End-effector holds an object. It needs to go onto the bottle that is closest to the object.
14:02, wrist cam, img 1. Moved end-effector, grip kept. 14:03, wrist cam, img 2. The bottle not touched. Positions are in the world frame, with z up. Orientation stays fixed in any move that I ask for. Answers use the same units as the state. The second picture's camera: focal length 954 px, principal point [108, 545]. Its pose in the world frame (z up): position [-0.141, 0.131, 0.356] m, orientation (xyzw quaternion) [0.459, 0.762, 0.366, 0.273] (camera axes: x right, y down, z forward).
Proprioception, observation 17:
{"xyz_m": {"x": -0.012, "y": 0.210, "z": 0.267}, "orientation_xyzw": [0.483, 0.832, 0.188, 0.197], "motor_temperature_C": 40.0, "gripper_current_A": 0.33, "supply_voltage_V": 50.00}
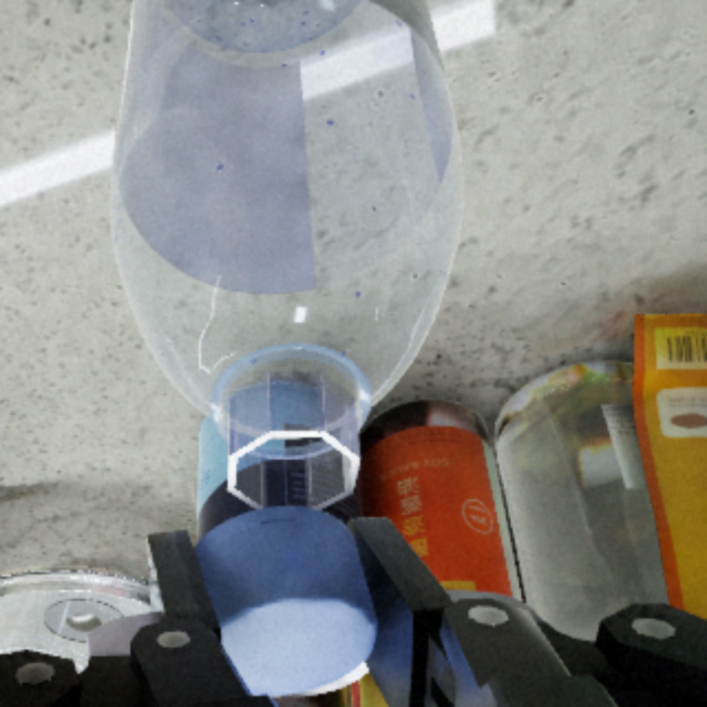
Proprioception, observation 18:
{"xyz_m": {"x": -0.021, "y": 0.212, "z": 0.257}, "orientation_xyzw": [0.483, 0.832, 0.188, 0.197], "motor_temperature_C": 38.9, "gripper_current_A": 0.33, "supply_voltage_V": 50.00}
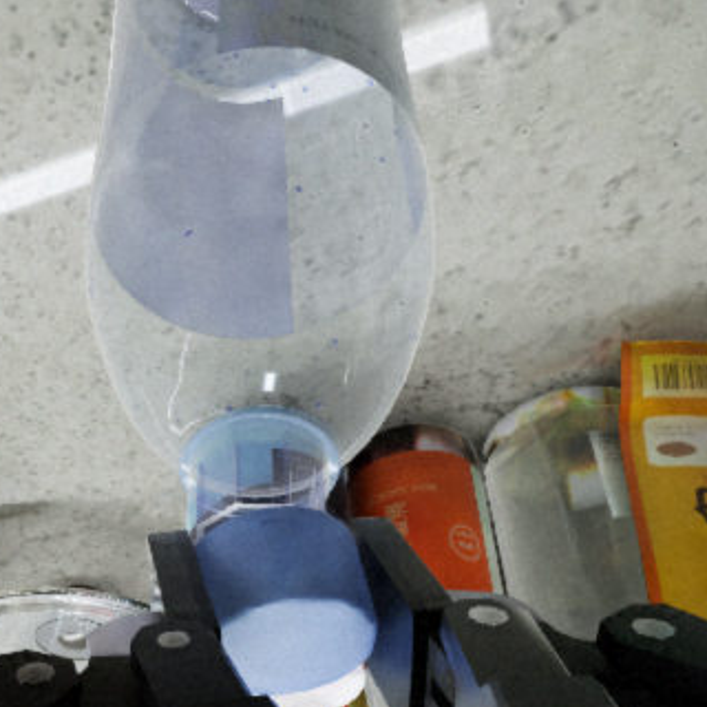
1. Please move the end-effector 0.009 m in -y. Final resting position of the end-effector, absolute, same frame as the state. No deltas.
{"x": -0.021, "y": 0.203, "z": 0.257}
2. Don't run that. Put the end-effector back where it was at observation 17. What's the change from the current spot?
{"x": 0.009, "y": -0.002, "z": 0.010}
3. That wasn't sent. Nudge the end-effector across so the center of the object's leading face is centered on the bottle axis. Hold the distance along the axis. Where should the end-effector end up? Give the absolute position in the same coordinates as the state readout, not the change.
{"x": -0.018, "y": 0.211, "z": 0.257}
